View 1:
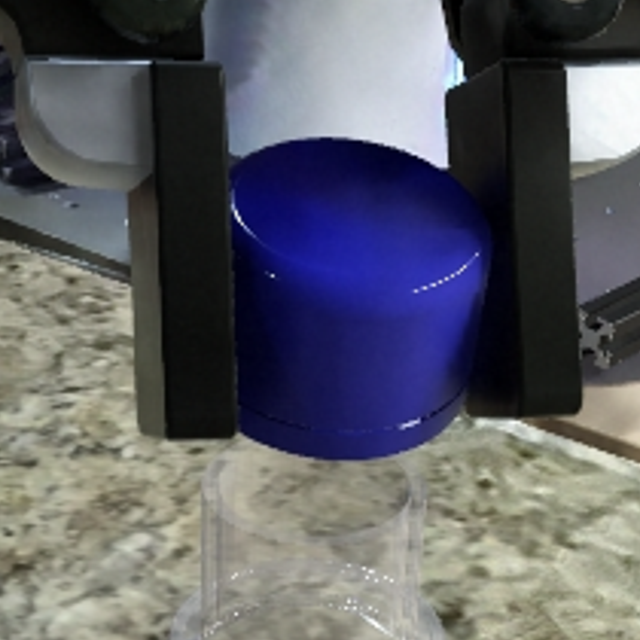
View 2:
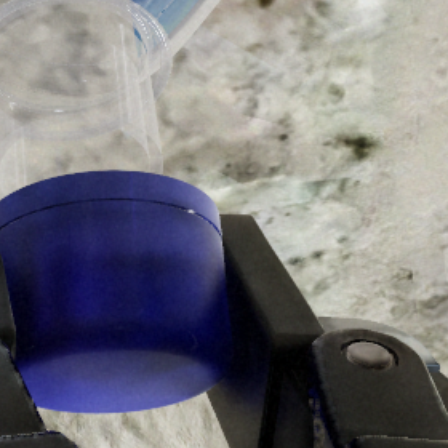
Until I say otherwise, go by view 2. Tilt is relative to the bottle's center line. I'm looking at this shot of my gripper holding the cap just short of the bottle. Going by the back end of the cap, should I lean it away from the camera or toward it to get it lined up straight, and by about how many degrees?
Toward the camera, 12°

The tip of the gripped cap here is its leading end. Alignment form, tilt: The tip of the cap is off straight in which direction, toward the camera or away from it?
The tip is off straight by 12° toward the camera.

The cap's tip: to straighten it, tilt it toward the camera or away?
Away, by 12°.

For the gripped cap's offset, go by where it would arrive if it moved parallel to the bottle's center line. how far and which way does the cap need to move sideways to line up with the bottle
3 mm left

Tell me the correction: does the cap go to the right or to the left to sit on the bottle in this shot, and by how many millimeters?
To the left, 3 millimeters

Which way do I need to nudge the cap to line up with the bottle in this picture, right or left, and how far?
Left, 3 mm

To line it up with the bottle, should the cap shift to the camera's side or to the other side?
the other side
